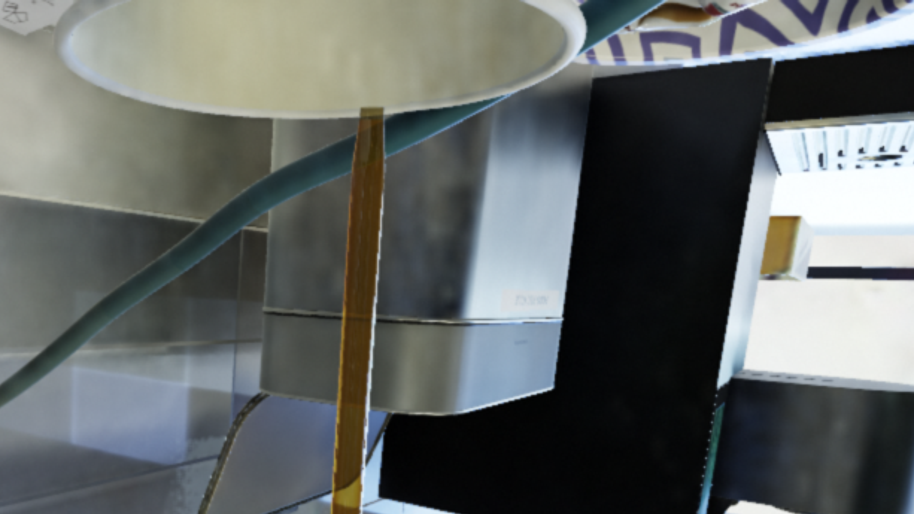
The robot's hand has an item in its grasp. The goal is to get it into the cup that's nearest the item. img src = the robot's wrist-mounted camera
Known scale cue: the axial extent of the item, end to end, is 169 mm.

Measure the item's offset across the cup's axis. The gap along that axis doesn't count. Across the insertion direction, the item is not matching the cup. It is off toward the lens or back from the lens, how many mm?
Toward the lens, 7.3 mm.
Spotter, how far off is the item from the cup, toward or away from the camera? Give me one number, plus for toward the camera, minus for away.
+7.3 mm
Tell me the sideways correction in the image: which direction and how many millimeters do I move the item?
Left, 12.1 mm
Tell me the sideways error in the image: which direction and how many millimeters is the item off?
Right, 12.1 mm
